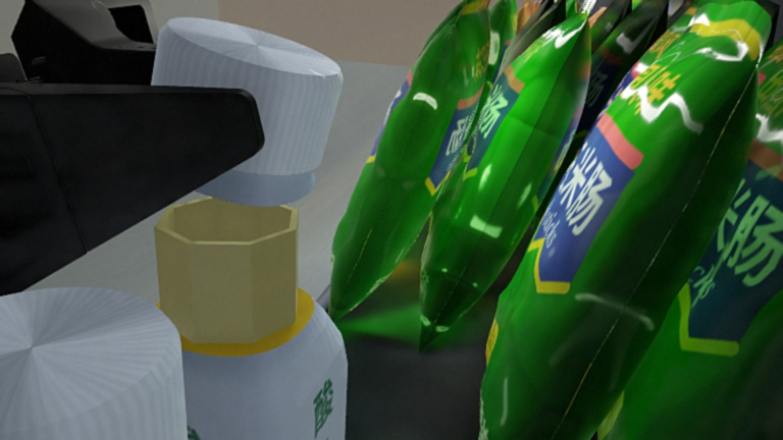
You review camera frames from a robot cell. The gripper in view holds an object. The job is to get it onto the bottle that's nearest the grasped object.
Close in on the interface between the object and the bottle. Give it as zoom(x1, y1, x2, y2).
zoom(20, 0, 370, 350)
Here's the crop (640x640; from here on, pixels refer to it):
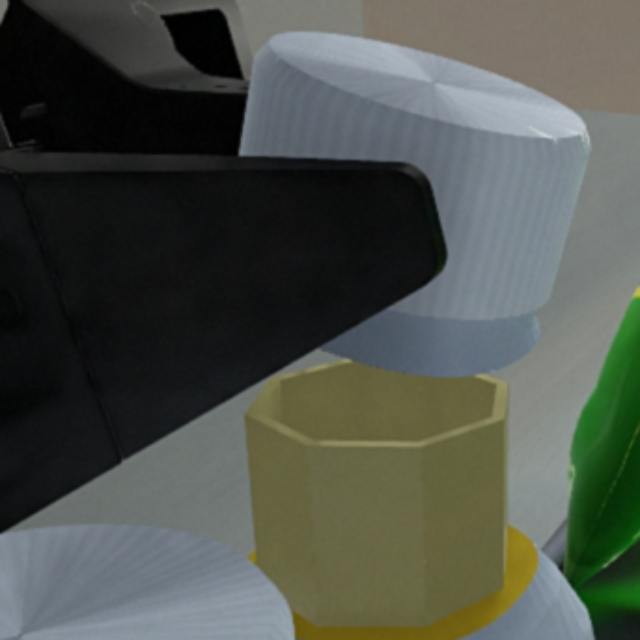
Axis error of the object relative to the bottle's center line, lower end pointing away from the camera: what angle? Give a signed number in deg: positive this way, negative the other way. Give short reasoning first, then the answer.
If it were straight, the object would be seen about 74° from end-on
It's seen about 68° from end-on
Its tail end leans 74 - 68 = 6° closer to the camera, so its lower end points farther from the camera
Final answer: 6
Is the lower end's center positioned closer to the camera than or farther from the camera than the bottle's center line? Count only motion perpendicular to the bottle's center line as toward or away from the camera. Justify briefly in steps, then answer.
Lower end at (386, 301), bottle at (383, 397)
Gap along the axis ≈ 11.2 mm
Pushed straight on, it lands at (389, 390)
Its miss has a component of 7.6 px farther from the camera
Scale that way ≈ 2.94 px/mm
Offset = 7.6 / 2.94 = 2.6 mm
Final answer: farther
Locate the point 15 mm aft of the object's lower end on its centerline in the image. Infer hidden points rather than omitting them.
(412, 181)
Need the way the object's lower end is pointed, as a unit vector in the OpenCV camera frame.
[-0.30, 0.87, 0.38]
